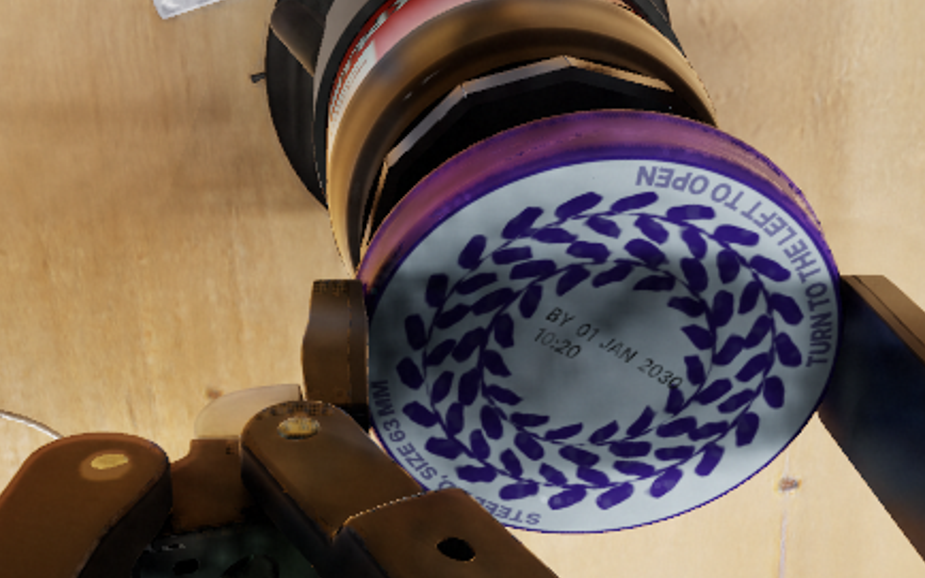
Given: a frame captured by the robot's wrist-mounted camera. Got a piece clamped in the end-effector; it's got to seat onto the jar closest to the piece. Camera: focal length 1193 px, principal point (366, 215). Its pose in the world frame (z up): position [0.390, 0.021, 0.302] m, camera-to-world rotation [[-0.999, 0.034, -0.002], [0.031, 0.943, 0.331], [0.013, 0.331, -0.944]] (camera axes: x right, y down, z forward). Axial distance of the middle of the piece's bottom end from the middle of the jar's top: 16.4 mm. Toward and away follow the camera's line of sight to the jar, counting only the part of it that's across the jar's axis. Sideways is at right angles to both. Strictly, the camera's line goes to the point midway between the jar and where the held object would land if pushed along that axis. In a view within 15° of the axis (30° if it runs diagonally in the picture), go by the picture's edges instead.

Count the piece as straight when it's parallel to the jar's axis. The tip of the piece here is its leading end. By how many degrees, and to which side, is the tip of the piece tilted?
5.1° to the right
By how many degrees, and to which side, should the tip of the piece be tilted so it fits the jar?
5.1° to the left
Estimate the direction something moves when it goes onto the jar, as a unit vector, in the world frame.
[0.00, 0.00, -1.00]
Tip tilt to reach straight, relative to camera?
11.7° away from the camera.
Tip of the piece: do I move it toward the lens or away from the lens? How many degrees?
Away from the lens, 11.7°
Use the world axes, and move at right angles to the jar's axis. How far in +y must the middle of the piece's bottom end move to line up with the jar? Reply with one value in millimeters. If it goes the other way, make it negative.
-2.3
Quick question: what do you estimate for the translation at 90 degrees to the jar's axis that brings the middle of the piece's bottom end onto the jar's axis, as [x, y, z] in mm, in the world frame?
[0.8, -2.3, 0.0]
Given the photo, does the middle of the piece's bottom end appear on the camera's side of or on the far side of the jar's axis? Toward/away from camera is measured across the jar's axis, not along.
Far side
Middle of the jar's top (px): (561, 263)
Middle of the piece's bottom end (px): (586, 322)
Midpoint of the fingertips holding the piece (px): (583, 324)
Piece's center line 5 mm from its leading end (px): (593, 344)
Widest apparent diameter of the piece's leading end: 489 px
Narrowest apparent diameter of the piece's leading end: 380 px
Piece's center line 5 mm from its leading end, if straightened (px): (593, 337)
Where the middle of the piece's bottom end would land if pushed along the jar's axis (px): (566, 277)
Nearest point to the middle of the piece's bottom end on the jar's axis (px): (581, 307)
